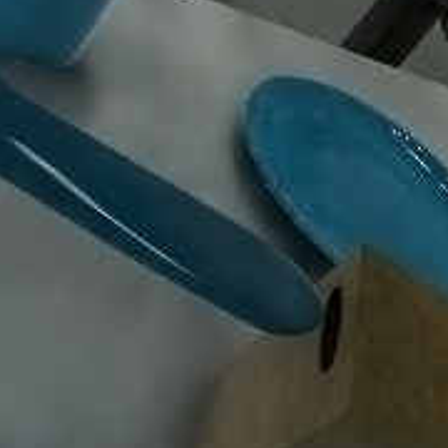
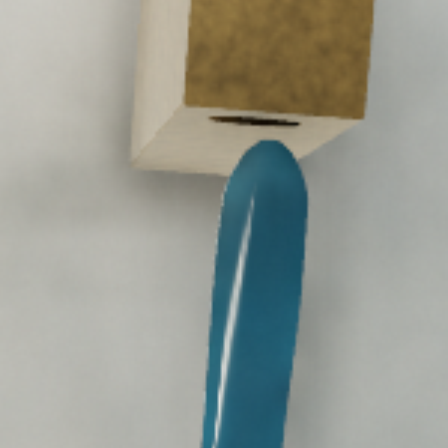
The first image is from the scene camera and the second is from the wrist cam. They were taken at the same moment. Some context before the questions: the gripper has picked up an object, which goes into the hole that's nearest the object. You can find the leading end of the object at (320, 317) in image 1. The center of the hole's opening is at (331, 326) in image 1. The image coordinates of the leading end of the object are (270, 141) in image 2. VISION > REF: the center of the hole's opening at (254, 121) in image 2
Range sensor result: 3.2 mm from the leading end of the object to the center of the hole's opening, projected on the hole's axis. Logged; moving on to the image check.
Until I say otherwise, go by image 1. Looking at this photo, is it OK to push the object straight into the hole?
No. Move the object 3.1 mm away from the camera. Then push it straight in.
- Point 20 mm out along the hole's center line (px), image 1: (202, 251)
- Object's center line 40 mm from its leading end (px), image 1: (42, 153)
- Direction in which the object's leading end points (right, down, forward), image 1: [0.84, 0.52, 0.11]
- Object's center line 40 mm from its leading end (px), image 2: (247, 415)
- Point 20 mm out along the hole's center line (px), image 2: (244, 258)
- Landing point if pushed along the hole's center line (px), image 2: (272, 118)
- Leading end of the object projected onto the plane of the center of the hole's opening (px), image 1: (341, 329)
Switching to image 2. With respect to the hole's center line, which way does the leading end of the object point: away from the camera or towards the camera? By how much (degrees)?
0 deg
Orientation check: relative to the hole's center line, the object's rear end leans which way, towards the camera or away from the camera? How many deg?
0 deg
